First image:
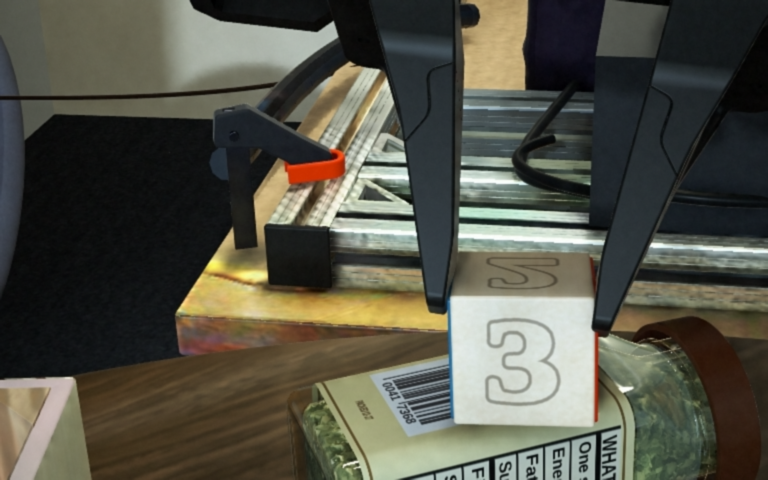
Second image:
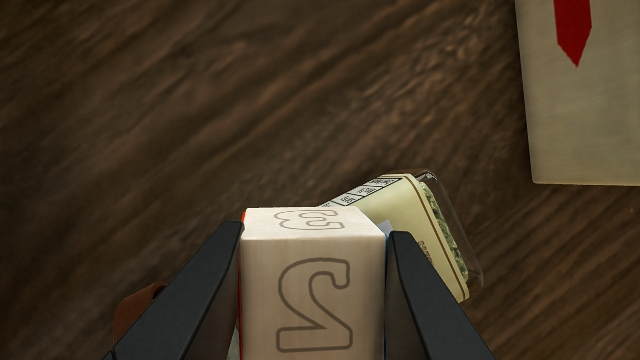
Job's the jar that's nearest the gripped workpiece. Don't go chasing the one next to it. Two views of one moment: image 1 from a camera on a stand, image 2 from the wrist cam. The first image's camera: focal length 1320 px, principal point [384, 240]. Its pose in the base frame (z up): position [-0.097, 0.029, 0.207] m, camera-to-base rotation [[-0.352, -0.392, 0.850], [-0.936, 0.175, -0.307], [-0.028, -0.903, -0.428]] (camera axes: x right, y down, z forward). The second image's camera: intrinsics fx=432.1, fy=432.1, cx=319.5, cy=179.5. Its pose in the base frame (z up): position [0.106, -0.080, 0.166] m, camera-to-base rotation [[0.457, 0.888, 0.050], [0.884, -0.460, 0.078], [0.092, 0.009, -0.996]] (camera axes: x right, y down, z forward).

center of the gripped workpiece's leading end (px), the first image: [524, 397]
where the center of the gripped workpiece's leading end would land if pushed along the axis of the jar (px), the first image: [523, 412]
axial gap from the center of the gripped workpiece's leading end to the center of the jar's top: 4 mm
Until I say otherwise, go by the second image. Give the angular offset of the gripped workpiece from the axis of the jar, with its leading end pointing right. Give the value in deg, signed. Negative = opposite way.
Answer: -0.8
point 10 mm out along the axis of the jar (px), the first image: [502, 346]
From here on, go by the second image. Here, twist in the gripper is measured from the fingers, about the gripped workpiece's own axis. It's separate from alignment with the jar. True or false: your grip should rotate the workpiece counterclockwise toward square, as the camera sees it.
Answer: False
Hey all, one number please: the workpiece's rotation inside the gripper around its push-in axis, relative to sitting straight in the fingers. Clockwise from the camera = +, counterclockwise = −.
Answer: -3.5°
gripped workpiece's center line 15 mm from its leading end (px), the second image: [306, 278]
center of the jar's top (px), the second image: [320, 299]
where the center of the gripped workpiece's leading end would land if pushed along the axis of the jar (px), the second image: [302, 256]
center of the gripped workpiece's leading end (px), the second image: [302, 259]
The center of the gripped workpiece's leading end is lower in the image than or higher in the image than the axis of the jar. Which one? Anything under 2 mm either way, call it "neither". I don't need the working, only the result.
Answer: higher
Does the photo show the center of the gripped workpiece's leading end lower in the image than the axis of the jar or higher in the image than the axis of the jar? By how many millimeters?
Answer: 12 mm higher
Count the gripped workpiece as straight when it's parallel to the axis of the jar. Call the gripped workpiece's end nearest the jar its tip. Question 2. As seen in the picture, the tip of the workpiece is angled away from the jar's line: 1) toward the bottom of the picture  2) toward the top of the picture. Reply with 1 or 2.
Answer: 2
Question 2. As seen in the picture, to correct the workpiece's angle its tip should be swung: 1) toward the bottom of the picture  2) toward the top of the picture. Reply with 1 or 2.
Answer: 1
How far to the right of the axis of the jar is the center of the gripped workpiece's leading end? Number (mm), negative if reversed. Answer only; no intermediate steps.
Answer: -5
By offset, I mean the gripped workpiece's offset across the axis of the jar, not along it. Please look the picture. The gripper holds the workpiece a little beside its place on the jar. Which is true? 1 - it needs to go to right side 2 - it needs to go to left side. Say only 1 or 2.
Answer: 1
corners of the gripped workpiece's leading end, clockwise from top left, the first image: [457, 369], [592, 371], [597, 428], [449, 425]
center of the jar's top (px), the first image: [501, 383]
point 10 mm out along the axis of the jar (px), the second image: [324, 310]
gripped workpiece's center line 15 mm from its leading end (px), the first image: [524, 335]
